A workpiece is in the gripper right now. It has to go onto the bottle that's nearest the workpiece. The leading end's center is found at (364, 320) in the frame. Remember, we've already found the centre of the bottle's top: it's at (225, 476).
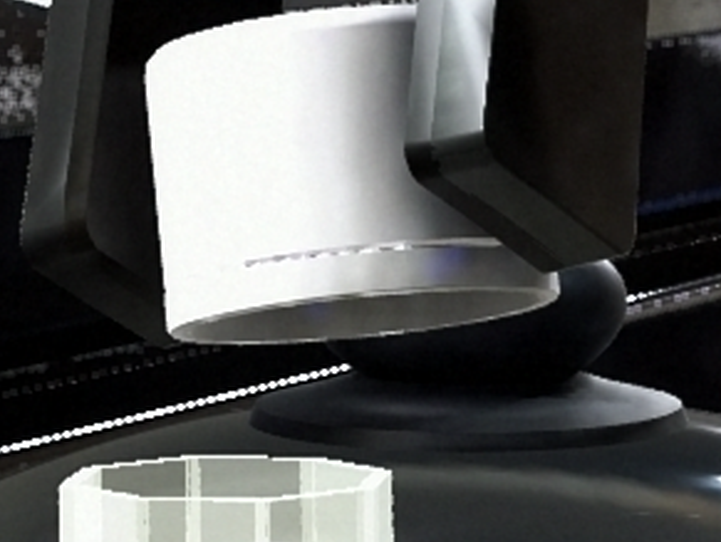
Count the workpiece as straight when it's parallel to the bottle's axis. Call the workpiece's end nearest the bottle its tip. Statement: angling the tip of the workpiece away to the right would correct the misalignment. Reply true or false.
false
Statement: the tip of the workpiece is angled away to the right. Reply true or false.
true
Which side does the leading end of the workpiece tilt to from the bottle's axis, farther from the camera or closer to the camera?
closer
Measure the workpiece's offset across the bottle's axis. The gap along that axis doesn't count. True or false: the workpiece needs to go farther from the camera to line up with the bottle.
False
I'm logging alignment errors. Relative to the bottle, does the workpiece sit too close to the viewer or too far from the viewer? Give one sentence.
It sits too far from the viewer.
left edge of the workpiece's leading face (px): (164, 343)
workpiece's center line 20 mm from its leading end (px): (336, 69)
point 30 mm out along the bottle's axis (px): (218, 88)
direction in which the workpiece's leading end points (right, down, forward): [0.11, 0.99, -0.03]
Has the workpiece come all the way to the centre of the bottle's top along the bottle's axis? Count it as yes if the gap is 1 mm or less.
no
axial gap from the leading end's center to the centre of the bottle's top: 11.2 mm
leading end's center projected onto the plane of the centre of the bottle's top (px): (367, 462)
